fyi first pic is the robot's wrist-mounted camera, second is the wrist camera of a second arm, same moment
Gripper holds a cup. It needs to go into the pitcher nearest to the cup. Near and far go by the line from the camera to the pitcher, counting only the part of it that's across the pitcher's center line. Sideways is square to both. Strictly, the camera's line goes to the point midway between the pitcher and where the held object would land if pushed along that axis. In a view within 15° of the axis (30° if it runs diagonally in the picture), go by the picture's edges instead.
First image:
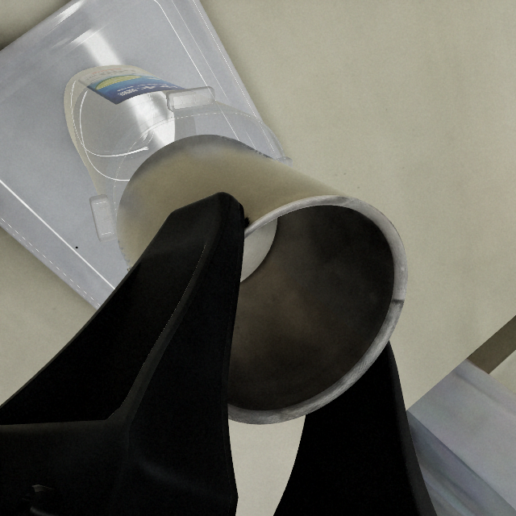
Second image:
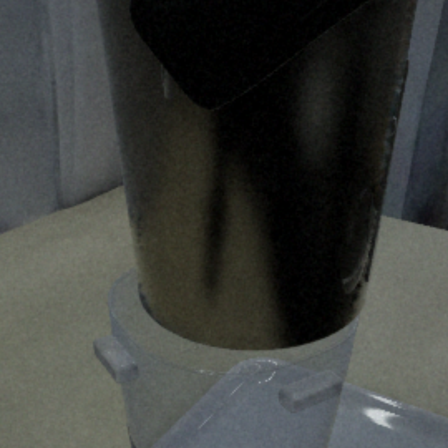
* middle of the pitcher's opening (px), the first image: (209, 204)
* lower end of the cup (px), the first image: (203, 221)
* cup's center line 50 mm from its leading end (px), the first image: (258, 273)
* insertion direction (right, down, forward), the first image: [-0.46, -0.45, 0.77]
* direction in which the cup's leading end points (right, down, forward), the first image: [-0.44, -0.40, 0.80]
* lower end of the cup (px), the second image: (252, 285)
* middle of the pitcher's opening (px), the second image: (232, 298)
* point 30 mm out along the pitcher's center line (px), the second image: (235, 205)
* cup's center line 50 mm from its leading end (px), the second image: (254, 107)
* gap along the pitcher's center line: 6.4 mm
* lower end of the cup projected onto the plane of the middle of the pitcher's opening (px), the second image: (251, 303)
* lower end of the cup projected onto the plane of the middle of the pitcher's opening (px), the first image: (197, 215)
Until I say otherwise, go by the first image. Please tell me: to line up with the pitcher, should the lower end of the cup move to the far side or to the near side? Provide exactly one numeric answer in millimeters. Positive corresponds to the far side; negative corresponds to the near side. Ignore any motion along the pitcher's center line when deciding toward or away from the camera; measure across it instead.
0.2
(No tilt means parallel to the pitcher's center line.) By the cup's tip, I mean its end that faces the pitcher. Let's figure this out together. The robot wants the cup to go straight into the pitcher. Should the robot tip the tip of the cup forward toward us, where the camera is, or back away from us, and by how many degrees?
Forward toward us, 4 degrees.
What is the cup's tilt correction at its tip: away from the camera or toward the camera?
The tip needs 4° toward the camera.
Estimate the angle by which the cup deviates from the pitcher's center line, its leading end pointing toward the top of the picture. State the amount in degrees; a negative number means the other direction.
-1
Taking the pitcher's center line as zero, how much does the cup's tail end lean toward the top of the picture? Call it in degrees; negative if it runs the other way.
1
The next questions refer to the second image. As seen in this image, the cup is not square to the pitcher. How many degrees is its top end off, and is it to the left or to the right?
3 degrees, to the left
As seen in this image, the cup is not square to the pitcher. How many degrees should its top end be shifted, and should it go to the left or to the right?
3 degrees, to the right
